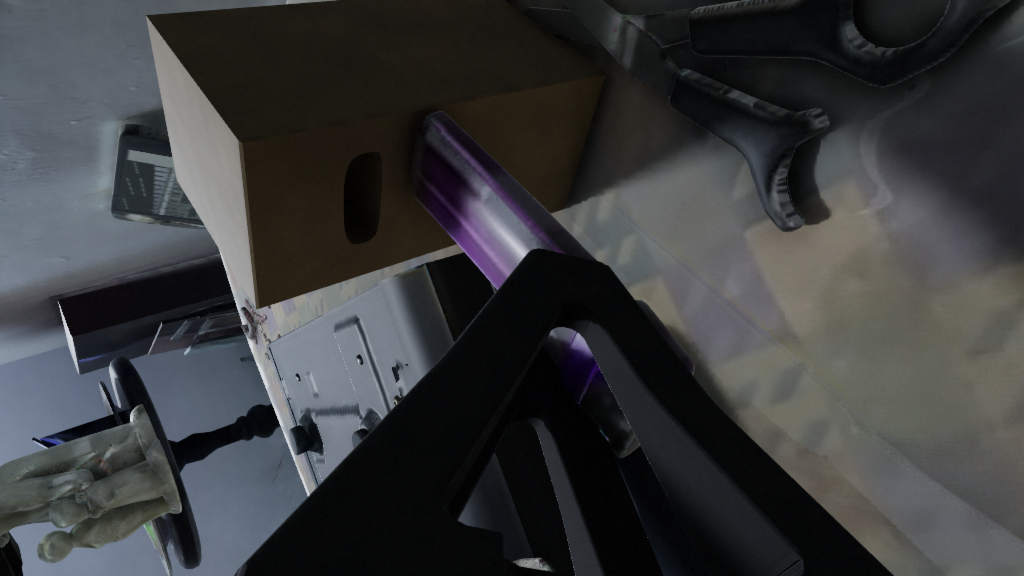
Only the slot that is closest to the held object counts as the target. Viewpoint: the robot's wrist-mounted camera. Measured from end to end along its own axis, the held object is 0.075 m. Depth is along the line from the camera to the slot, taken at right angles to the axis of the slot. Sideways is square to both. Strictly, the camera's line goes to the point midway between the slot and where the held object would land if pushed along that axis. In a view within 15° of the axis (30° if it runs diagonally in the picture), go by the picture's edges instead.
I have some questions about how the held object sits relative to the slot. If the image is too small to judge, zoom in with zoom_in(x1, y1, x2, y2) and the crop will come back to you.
zoom_in(240, 0, 620, 380)
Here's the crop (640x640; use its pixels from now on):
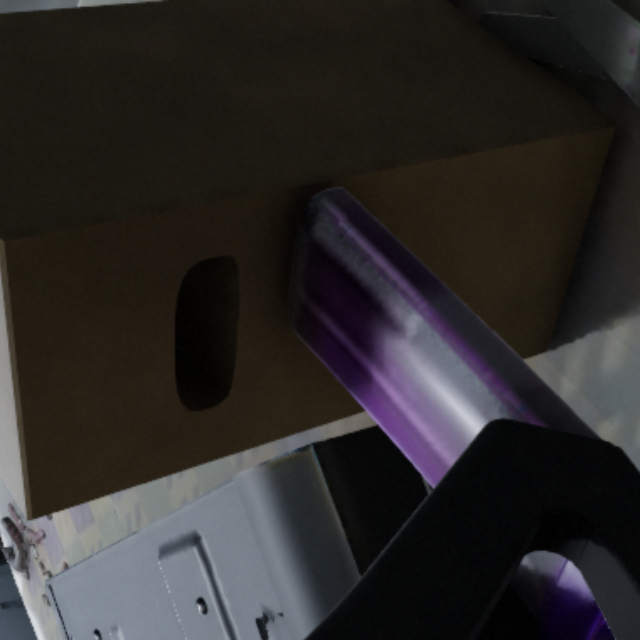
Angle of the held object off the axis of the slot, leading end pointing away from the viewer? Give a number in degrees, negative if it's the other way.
-3
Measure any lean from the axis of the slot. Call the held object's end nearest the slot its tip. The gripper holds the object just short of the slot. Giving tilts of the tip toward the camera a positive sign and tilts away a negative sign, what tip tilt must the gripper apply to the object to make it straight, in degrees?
-3°
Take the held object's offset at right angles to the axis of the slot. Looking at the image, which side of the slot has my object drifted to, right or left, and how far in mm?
Right, 17.1 mm
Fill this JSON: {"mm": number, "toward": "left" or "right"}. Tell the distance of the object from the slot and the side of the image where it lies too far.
{"mm": 17.1, "toward": "right"}
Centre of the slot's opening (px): [206, 338]
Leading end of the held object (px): [313, 261]
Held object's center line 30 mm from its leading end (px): [447, 409]
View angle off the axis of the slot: 46°
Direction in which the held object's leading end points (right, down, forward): [-0.59, -0.67, 0.45]
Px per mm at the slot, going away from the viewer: 5.5
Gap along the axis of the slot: 1.6 mm
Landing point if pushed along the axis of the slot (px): [307, 255]
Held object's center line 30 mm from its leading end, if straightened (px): [448, 398]
